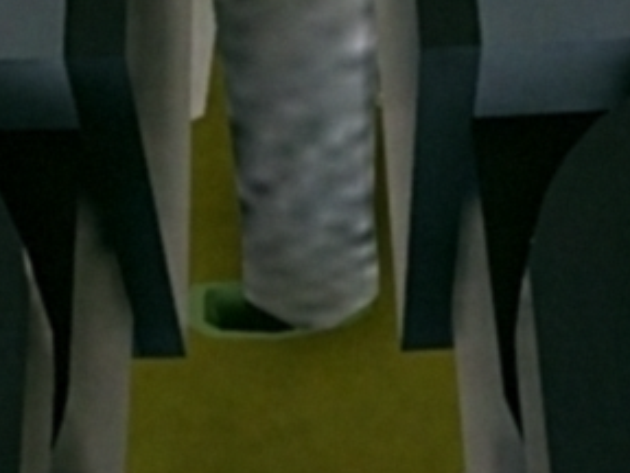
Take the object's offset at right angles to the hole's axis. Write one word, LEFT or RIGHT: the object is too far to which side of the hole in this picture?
RIGHT
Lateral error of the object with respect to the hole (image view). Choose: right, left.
Right
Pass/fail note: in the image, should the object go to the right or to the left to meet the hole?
To the left
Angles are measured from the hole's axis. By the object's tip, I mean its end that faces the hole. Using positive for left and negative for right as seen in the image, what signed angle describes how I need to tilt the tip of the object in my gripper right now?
-6°
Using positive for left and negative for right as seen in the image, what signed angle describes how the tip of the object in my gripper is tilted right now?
6°
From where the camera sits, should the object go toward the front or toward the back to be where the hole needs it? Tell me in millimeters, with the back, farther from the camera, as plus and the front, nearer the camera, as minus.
+3.2 mm
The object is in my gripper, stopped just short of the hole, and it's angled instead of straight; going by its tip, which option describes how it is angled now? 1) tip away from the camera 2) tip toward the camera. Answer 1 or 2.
1
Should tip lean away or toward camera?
toward
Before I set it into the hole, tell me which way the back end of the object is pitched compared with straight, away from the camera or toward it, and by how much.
Toward the camera by 6°
